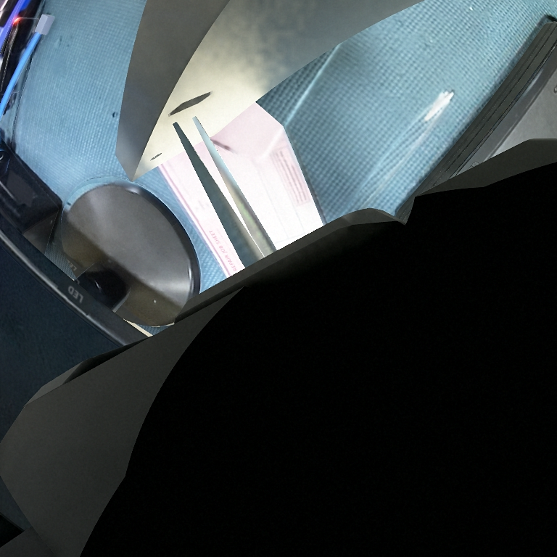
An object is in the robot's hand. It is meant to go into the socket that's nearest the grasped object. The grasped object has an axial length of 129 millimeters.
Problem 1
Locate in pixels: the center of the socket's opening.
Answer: (190, 103)
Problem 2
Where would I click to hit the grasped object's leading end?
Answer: (184, 119)
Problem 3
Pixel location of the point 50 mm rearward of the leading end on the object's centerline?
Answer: (256, 244)
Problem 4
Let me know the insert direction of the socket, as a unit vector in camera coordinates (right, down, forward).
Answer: [-0.46, -0.79, -0.41]
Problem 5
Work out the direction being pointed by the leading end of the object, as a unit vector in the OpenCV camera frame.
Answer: [-0.49, -0.85, -0.17]
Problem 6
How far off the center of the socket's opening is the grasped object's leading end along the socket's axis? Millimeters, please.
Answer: 4 mm
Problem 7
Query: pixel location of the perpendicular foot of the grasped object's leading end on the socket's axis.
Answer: (196, 112)
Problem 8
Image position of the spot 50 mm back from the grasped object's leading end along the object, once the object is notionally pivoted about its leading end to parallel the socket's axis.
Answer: (254, 239)
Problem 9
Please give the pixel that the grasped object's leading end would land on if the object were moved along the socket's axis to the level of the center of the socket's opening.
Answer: (178, 110)
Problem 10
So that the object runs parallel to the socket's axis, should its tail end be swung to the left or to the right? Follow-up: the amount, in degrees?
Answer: right, 0.1°
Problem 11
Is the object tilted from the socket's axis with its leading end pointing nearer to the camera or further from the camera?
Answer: further
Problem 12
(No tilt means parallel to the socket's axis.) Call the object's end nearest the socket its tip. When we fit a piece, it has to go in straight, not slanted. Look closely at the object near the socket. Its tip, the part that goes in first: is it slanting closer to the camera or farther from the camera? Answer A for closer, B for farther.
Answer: B
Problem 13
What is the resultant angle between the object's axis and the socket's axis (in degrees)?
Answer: 14.3°
